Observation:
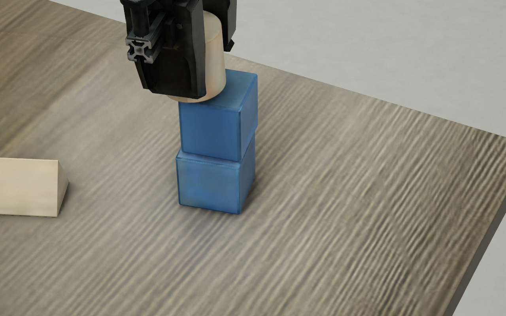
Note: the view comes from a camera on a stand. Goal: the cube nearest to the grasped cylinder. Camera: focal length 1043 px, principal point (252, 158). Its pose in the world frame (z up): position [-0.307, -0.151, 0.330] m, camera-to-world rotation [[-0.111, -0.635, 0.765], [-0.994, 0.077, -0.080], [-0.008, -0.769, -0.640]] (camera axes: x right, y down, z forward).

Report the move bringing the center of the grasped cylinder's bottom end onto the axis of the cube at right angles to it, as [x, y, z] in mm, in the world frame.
[-0.8, -10.9, 0.0]
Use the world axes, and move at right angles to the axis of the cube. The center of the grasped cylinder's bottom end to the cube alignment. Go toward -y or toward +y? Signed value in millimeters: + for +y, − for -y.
-10.9
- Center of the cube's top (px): (218, 86)
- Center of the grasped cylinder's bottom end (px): (193, 83)
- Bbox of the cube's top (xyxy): [176, 63, 258, 111]
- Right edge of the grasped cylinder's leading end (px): (226, 81)
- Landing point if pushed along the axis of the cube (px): (193, 87)
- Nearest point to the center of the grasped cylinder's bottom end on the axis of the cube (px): (218, 82)
